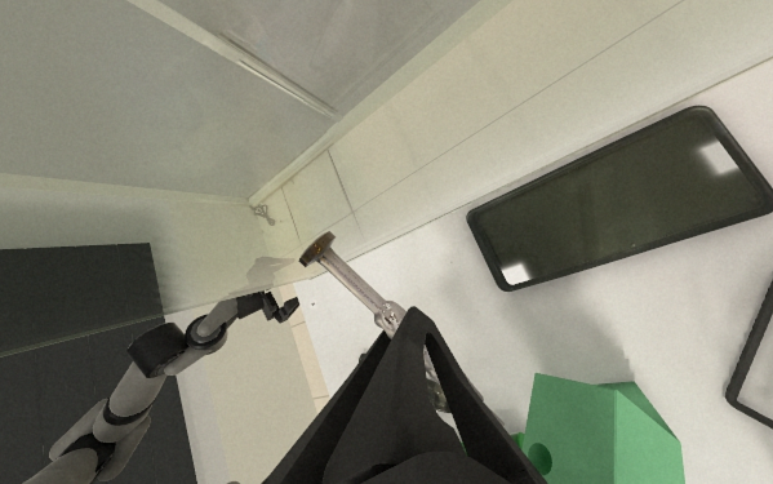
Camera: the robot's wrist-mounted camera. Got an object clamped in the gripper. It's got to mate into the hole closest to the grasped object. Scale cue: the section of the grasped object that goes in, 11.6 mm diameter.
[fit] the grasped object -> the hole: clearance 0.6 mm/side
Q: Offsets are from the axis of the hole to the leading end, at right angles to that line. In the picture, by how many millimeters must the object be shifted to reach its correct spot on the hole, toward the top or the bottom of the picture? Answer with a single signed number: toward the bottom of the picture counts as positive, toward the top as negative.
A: +3 mm
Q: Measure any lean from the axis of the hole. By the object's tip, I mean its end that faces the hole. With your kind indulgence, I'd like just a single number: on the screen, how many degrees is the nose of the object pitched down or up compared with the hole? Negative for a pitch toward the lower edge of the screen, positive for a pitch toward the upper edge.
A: -7°
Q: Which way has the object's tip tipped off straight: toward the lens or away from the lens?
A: Toward the lens, by 2°.
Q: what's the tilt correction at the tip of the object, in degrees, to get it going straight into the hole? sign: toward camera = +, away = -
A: -2°
